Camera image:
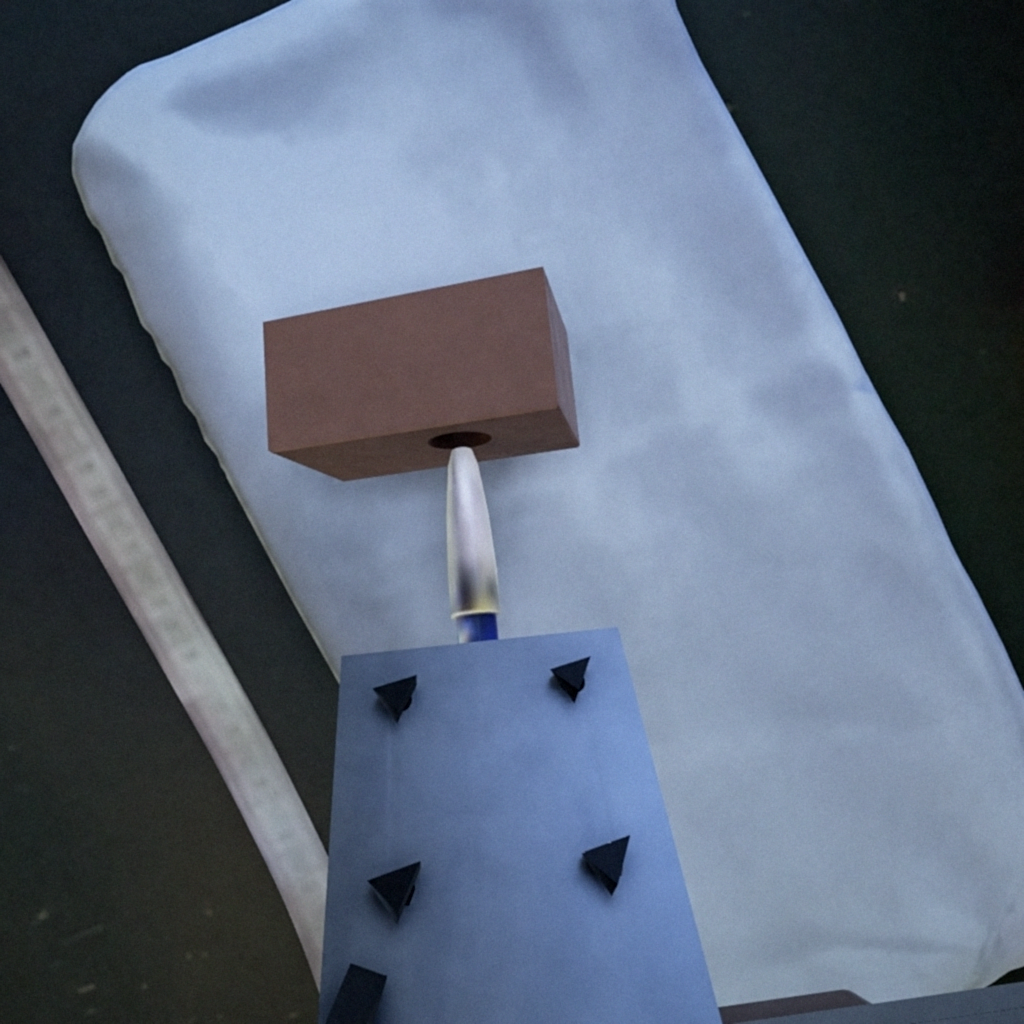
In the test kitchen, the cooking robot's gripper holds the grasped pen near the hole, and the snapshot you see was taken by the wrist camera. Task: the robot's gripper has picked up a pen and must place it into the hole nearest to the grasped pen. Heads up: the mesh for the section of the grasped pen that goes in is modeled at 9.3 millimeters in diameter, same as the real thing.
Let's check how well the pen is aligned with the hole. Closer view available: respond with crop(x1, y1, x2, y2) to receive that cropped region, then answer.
crop(370, 400, 570, 600)
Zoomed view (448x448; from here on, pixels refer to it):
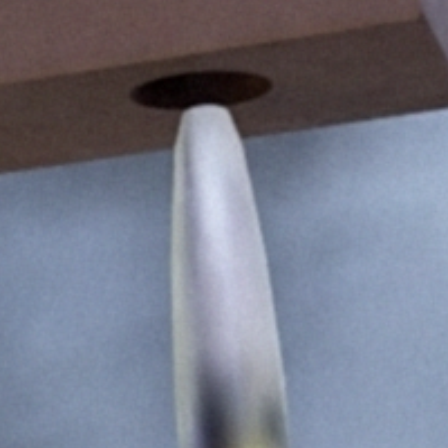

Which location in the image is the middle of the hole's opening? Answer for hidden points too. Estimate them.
[201, 91]

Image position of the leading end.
[205, 109]

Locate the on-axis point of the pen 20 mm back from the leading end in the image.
[222, 311]

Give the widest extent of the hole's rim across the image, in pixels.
144

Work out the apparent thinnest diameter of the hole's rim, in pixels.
38

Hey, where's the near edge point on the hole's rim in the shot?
[199, 71]

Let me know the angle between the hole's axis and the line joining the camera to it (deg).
74.7

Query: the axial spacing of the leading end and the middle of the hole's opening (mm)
2

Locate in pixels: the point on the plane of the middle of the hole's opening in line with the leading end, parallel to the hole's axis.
[203, 87]

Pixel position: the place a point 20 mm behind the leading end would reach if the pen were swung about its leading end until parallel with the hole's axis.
[222, 316]

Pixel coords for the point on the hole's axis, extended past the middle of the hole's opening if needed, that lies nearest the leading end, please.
[203, 114]

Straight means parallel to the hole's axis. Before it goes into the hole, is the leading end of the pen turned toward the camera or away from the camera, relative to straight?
away

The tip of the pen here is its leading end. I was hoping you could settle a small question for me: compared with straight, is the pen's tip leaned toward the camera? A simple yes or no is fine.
No
